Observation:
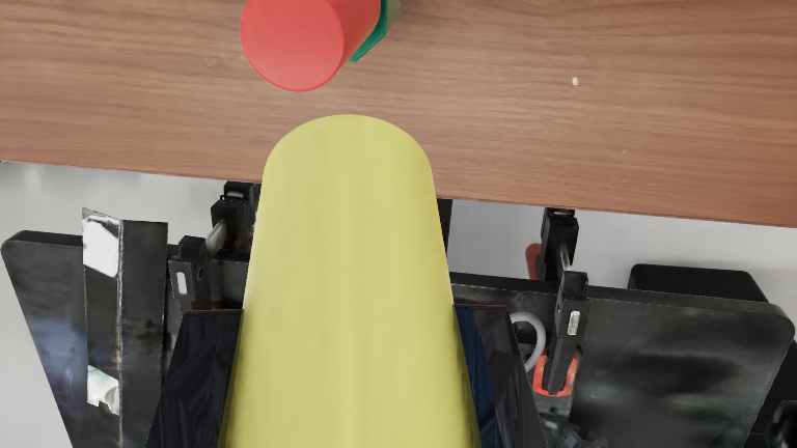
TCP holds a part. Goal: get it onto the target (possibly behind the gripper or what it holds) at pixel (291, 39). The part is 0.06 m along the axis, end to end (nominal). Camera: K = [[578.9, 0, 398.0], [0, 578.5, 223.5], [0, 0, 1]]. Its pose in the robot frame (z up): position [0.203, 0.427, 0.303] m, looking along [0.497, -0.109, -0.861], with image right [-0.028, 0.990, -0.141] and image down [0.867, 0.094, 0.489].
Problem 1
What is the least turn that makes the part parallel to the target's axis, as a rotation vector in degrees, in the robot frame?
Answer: [13, -15, 0]
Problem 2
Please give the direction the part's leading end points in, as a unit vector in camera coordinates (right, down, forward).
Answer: [-0.07, -0.70, 0.71]
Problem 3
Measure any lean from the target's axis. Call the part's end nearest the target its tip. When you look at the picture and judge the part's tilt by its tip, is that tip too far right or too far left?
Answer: The tip is too far left.
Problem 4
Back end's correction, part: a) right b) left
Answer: b
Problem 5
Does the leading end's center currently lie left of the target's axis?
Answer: No
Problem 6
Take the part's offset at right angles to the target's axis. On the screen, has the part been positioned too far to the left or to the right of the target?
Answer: It has been positioned too far to the right.
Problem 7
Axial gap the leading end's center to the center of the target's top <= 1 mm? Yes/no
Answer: No
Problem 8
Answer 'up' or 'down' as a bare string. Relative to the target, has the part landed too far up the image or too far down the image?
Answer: down
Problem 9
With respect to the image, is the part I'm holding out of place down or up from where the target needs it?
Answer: down
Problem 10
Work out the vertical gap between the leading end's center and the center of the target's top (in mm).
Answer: 66
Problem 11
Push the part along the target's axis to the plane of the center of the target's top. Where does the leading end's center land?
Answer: (400, 81)
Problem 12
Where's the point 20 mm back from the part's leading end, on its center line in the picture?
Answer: (350, 267)
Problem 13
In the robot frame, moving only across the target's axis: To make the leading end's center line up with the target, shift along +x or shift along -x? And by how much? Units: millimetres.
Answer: 9 mm -x
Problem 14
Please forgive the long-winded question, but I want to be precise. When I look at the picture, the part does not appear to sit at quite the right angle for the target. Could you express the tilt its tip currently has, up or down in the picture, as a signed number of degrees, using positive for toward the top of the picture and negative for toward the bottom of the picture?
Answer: +15°
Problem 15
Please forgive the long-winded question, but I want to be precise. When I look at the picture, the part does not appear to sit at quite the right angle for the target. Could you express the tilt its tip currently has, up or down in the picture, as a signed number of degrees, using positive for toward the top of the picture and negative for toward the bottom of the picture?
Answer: +15°
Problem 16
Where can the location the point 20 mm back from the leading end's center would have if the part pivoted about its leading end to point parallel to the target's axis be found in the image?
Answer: (319, 240)
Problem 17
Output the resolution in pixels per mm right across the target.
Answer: 3.5
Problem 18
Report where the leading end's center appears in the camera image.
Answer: (348, 183)
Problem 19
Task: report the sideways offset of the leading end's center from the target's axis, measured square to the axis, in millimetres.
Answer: 32
